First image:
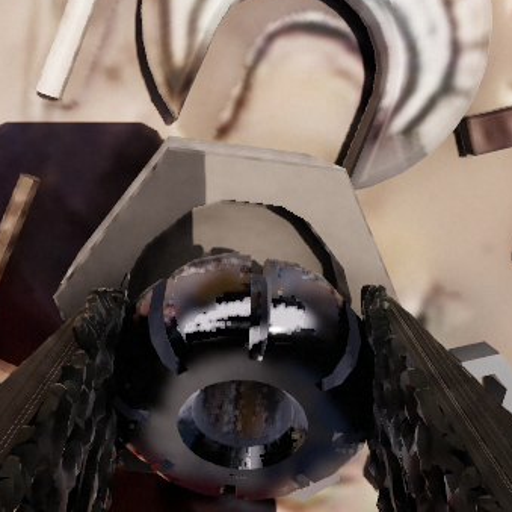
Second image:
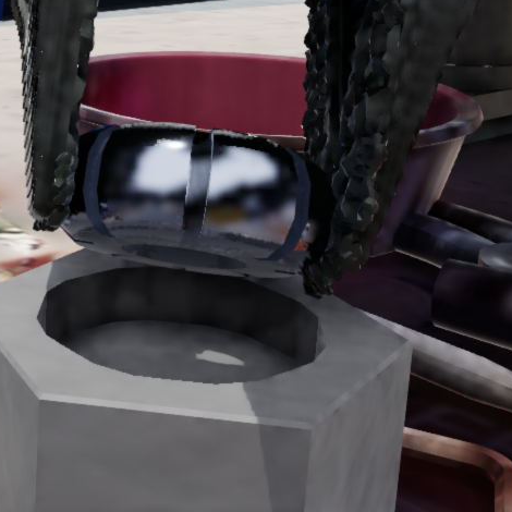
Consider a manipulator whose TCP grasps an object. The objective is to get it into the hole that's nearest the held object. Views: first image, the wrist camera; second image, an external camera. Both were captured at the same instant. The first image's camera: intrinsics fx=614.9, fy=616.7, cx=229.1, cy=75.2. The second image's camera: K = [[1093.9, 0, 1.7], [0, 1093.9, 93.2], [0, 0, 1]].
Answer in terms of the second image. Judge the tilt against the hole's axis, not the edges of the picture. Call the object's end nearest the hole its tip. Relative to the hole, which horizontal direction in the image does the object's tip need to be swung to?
Right

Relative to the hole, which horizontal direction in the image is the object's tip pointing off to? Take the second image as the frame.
Left

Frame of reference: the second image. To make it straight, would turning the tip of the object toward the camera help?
No
